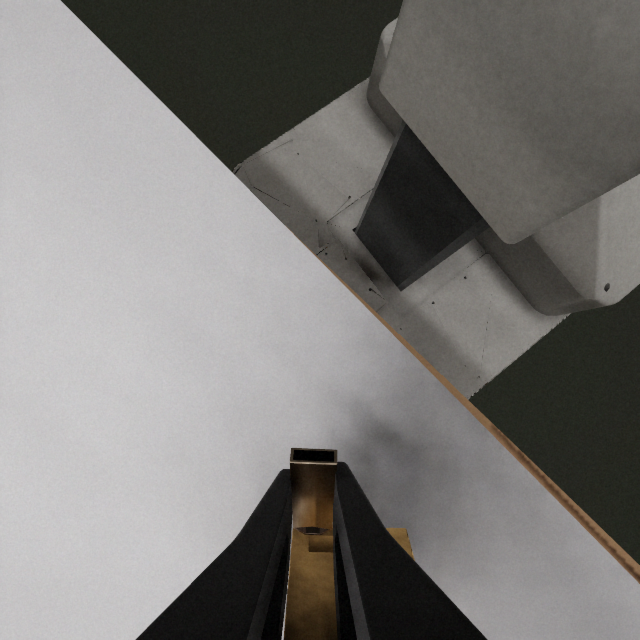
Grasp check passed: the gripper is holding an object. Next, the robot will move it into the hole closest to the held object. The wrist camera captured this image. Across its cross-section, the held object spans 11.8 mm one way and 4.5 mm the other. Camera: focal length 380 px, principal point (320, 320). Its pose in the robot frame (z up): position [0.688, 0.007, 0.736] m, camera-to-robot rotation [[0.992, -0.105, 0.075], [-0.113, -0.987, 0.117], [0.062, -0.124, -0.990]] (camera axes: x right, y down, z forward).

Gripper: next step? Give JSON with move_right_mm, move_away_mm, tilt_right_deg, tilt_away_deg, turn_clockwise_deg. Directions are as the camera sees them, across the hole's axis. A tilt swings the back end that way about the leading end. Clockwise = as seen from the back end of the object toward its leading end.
{"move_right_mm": 5.6, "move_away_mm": -3.2, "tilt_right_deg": 0, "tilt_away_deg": 19, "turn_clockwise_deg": -2}

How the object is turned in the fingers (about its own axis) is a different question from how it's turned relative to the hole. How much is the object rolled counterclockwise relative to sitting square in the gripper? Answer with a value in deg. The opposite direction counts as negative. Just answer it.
-1

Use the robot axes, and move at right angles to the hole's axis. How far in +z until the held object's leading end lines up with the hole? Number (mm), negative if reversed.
3.4

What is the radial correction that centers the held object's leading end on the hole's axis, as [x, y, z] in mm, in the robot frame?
[5.0, -2.1, 3.4]

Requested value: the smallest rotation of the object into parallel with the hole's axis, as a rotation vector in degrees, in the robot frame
[-19, 3, -1]

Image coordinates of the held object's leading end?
(312, 527)

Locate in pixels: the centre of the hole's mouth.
(330, 543)

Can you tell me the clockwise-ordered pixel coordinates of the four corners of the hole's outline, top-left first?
(308, 535), (351, 536), (353, 552), (308, 552)

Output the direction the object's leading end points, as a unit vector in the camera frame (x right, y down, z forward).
[-0.02, 0.81, 0.59]

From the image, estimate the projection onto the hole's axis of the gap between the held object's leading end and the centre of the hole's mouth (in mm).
2.4 mm

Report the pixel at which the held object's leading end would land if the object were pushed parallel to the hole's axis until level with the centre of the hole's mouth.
(312, 534)
